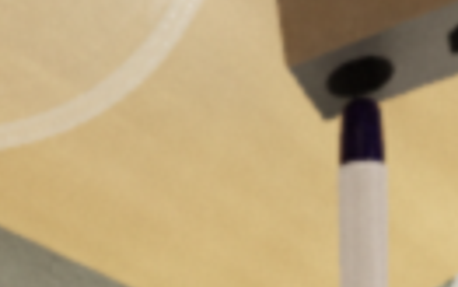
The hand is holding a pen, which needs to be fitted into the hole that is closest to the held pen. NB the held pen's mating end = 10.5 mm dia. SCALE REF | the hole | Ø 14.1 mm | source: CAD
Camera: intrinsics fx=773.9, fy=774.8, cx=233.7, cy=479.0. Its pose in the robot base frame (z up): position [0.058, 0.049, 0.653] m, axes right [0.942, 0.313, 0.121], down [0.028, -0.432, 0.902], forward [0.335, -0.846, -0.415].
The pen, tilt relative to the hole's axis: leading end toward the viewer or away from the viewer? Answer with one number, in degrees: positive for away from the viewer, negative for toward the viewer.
-5
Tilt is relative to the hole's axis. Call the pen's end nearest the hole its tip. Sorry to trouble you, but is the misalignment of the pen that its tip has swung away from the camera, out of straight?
No
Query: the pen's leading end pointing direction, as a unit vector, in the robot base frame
[-0.06, 0.46, -0.89]
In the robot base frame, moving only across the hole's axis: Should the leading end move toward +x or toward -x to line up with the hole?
-x
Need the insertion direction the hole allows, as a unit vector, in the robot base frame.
[-0.12, 0.32, -0.94]
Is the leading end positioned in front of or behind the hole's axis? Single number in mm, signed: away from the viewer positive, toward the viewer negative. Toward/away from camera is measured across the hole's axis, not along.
4.3
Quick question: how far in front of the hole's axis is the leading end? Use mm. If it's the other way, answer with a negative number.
-4.3
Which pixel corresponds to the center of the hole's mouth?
[359, 77]
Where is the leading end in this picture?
[360, 100]
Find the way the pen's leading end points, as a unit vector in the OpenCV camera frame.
[-0.02, -1.00, -0.04]
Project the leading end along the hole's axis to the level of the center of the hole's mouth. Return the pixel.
[359, 89]
